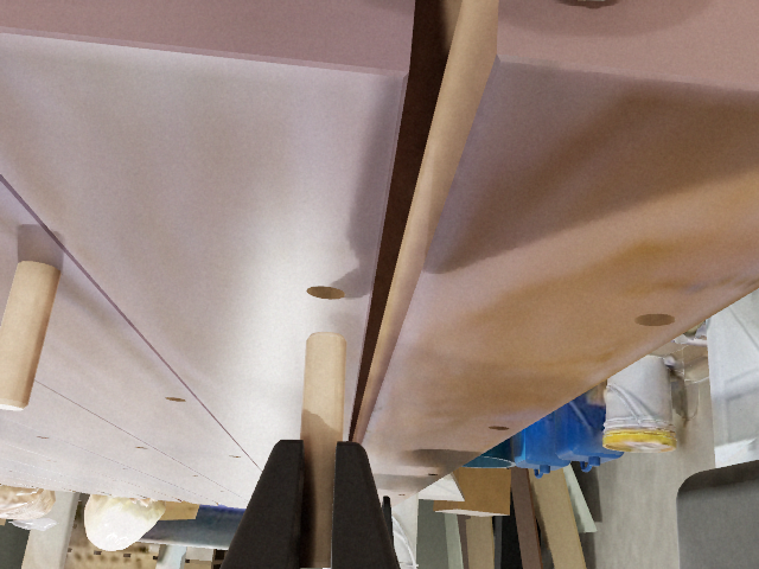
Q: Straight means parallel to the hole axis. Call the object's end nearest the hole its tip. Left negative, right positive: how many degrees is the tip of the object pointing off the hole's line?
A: -4°
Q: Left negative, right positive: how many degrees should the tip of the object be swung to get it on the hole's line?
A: 4°
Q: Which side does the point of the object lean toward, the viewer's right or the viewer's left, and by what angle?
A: The viewer's left, 4°
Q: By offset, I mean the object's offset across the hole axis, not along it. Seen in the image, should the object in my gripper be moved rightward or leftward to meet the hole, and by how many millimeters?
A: Leftward, 0.8 mm
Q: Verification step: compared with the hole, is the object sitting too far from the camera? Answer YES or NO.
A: YES
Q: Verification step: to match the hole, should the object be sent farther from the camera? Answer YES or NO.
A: NO
